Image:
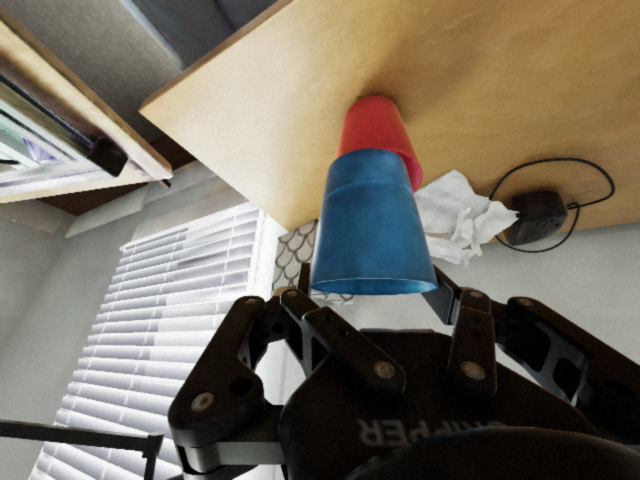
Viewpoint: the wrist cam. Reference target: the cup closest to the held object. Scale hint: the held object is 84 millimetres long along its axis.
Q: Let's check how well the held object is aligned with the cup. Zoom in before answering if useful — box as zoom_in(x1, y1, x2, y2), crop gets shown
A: zoom_in(90, 0, 470, 380)
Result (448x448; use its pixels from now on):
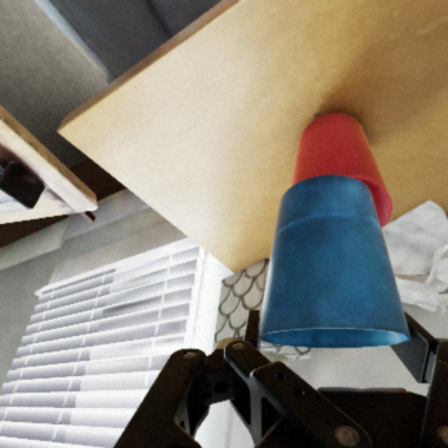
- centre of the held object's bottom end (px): [324, 205]
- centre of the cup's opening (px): [337, 218]
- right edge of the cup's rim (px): [390, 211]
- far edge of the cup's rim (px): [338, 245]
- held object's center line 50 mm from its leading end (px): [327, 280]
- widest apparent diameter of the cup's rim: 103 px
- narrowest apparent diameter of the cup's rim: 65 px
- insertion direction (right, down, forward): [0.04, -0.89, 0.45]
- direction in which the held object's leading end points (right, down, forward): [0.03, -0.95, 0.33]
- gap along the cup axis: 16.2 mm
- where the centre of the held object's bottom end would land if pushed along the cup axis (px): [323, 186]
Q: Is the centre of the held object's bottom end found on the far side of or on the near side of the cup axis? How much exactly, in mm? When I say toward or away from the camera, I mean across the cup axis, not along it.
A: near side, 33.6 mm
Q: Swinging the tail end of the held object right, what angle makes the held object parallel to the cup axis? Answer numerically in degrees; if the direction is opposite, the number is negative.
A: 1
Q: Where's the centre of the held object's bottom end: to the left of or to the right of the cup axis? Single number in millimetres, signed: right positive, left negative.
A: -7.7
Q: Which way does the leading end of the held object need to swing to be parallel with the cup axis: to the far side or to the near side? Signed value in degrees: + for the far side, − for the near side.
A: 8
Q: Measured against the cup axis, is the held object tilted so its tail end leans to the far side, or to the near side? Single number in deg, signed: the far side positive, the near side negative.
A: 8
